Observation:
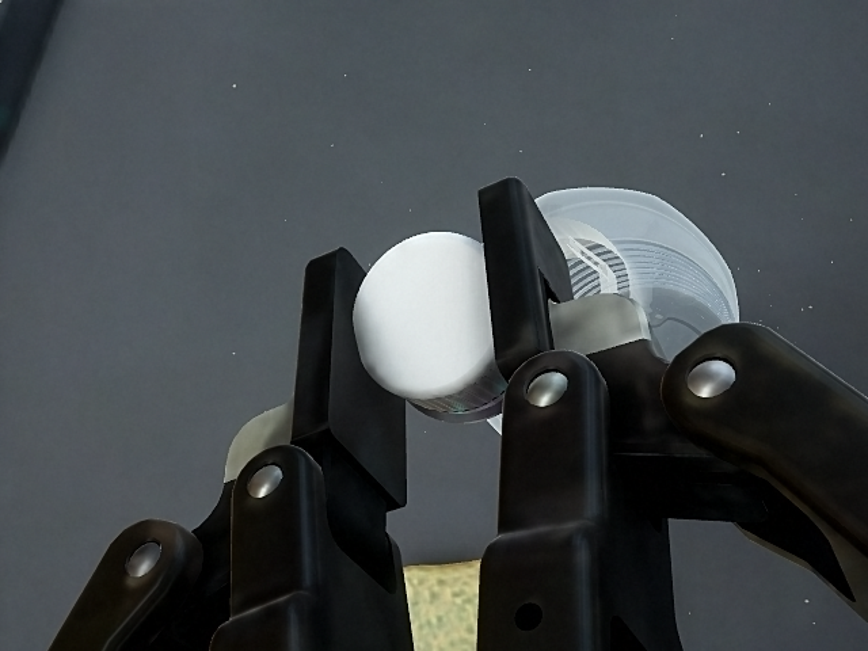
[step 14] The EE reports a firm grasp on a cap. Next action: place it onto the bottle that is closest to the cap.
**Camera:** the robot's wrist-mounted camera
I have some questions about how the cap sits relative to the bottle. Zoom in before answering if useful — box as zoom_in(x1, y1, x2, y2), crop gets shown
zoom_in(310, 160, 710, 560)
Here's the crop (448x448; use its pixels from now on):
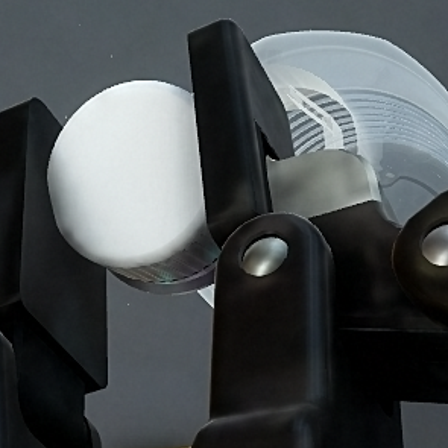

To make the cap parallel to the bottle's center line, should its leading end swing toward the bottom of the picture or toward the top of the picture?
up

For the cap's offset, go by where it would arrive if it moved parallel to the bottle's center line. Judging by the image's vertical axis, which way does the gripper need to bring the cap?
Up

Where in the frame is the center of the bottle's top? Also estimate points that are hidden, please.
(269, 151)

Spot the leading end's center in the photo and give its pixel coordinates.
(175, 200)

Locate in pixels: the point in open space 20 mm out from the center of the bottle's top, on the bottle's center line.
(241, 129)

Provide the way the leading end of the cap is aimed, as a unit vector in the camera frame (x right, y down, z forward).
[0.39, 0.25, 0.89]

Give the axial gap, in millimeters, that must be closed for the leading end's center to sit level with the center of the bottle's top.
Unclear when looking along the axis: probably 1 to 21 mm. A look from the side would help.

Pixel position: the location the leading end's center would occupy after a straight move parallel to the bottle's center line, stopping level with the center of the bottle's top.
(206, 213)
